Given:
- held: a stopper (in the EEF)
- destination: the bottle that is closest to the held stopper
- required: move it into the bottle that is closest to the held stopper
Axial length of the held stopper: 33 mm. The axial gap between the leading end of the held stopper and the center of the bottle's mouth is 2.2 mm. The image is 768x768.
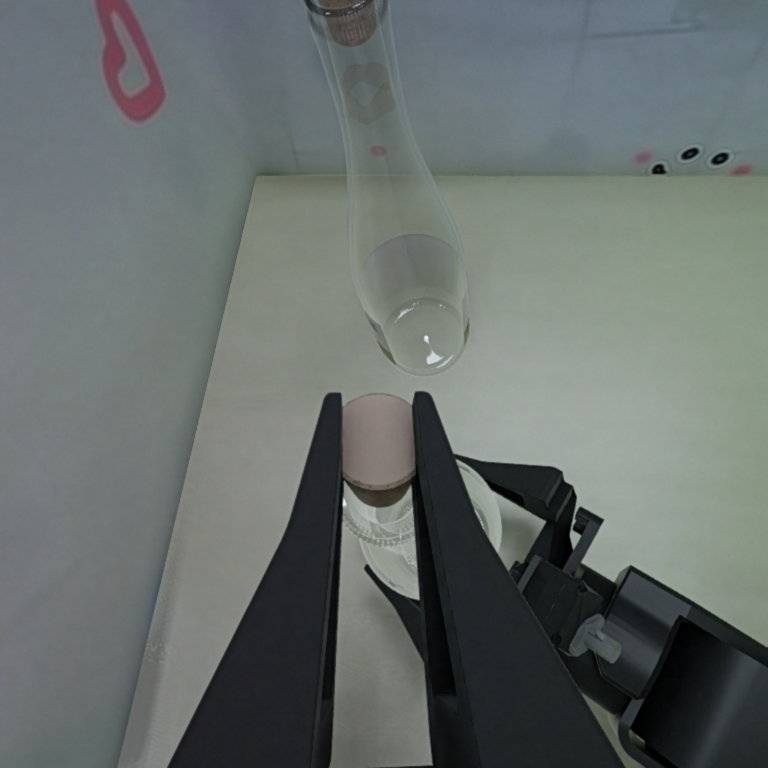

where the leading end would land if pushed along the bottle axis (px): [381, 479]
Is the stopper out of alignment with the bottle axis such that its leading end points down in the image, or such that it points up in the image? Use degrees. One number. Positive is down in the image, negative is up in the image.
7
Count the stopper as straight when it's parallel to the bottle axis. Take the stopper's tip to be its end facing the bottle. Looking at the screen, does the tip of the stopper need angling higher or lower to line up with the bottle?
Higher
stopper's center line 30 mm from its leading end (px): [378, 443]
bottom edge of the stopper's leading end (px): [380, 508]
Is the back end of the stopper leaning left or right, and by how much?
Right, 9°
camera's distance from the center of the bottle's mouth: 15.8 cm
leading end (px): [380, 478]
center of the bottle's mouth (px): [381, 486]
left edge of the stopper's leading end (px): [349, 477]
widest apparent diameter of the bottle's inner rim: 80 px
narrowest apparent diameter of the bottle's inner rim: 77 px
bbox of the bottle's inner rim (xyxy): [343, 446, 421, 526]
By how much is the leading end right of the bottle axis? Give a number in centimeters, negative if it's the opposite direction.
0.0
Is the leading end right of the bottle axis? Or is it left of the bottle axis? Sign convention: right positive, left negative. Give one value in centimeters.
0.0
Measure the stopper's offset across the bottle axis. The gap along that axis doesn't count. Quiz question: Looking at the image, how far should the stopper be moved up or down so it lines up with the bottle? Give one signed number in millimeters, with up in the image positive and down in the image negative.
-2 mm
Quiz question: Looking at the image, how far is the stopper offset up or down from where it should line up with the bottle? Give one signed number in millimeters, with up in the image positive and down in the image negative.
+2 mm
